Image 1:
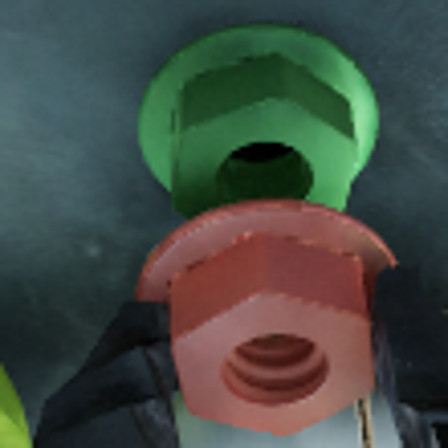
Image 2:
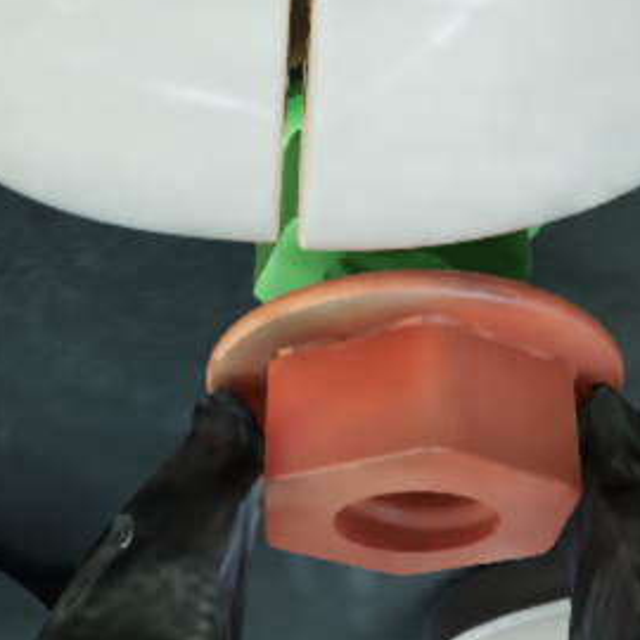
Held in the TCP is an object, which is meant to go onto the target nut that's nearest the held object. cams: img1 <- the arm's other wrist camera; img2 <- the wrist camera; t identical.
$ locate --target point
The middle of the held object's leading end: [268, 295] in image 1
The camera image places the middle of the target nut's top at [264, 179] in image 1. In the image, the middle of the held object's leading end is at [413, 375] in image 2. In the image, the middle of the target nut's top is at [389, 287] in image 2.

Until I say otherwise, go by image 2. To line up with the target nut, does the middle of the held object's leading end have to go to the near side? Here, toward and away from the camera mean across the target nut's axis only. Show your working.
Image 2: leading end at [413, 375], target nut at [389, 287]
Image 1: leading end at [268, 295], target nut at [264, 179]
Let g be the gap along the axis, d the offset away from image 2's camera, and s the offset to the right in image 2
s ≈ 2.1 mm
In image 2 it looks 7.4 mm out along the axis: 0.84 g + 0.54 d - 0.01 s = 7.4
In image 1 it looks 14.9 mm out along the axis: 0.64 g - 0.76 d + 0.1 s = 14.9
Solving: g = 13.8 mm, d = -7.7 mm
So: no
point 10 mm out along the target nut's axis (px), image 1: [269, 230]
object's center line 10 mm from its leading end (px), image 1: [273, 352]
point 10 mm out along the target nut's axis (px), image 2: [389, 379]
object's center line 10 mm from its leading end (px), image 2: [415, 485]
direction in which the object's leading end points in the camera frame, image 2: [0.00, -0.86, 0.51]
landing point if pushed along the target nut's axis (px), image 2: [412, 240]
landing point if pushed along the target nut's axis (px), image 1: [261, 224]
